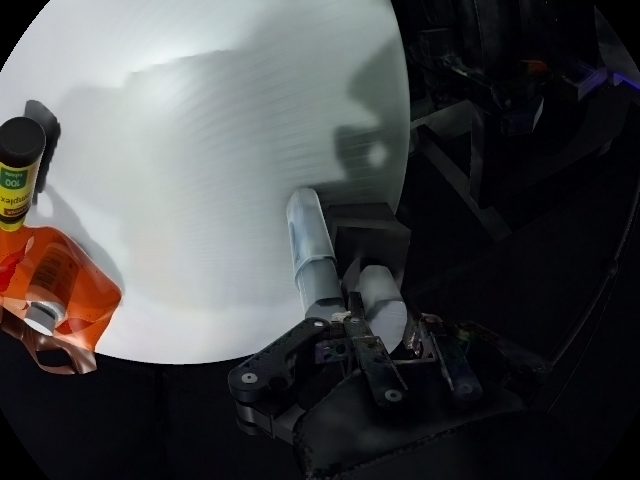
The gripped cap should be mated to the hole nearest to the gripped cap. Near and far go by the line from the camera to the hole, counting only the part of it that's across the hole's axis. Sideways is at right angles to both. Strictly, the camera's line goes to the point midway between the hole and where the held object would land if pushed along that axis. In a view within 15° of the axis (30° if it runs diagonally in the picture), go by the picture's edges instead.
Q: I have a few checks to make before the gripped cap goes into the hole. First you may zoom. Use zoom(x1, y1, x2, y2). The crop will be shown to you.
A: zoom(320, 210, 470, 360)
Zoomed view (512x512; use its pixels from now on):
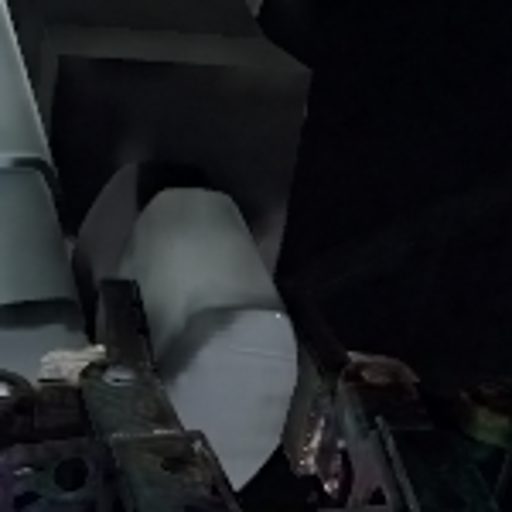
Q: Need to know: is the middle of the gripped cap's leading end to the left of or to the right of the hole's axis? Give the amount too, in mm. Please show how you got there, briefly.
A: Leading end at (178, 284), hole at (148, 265)
Gap along the axis ≈ 13.1 mm
Pushed straight in, it lands at (166, 257)
Its miss has a component of 20.0 px right
Scale that way ≈ 4.25 px/mm
Offset = 20.0 / 4.25 = 4.7 mm
So: Right, 4.7 mm
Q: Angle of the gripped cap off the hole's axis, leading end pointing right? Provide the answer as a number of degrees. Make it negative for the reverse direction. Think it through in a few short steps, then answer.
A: Leading end at (178, 284)
30 mm back along its center line: (201, 363)
If it were straight, that would be at (211, 359)
The difference has a component of 10.7 px left
At about 5.24 px/mm, that's 10.7 / 5.24 = 2.0 mm
Its tail end leans asin(2.0 / 30) = 4° that way, so its leading end points right
So: 4
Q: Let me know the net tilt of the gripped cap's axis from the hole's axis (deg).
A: 4°
